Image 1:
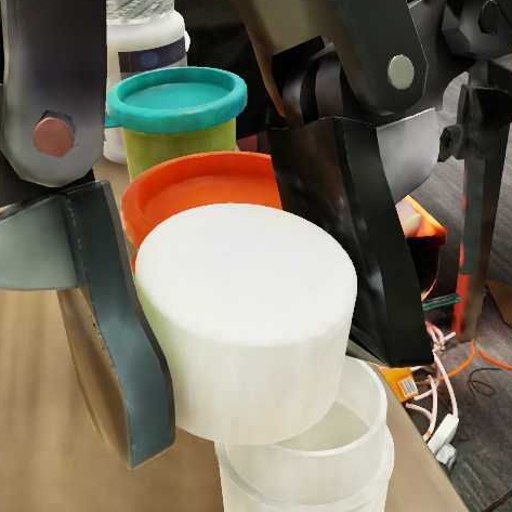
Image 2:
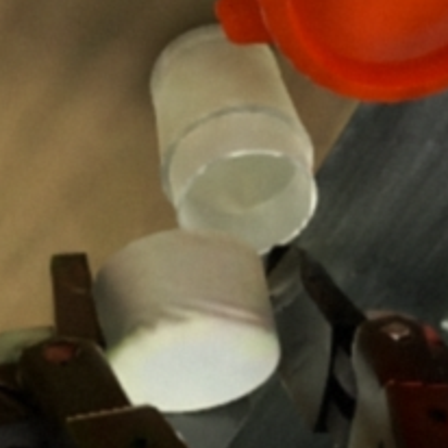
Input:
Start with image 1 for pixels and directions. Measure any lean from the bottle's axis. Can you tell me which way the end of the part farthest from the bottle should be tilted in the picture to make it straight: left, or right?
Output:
Left
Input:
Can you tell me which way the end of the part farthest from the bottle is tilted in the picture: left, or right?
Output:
Right
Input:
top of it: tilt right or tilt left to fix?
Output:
left
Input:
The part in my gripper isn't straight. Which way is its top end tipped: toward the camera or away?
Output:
Toward the camera.
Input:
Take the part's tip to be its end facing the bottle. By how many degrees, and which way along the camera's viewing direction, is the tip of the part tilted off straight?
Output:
4° away from the camera
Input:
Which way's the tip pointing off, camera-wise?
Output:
Away from the camera.
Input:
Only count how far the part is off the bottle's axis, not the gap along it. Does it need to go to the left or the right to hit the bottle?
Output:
right
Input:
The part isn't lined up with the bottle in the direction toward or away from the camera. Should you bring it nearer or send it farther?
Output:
Farther
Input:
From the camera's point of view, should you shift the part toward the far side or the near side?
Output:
The far side
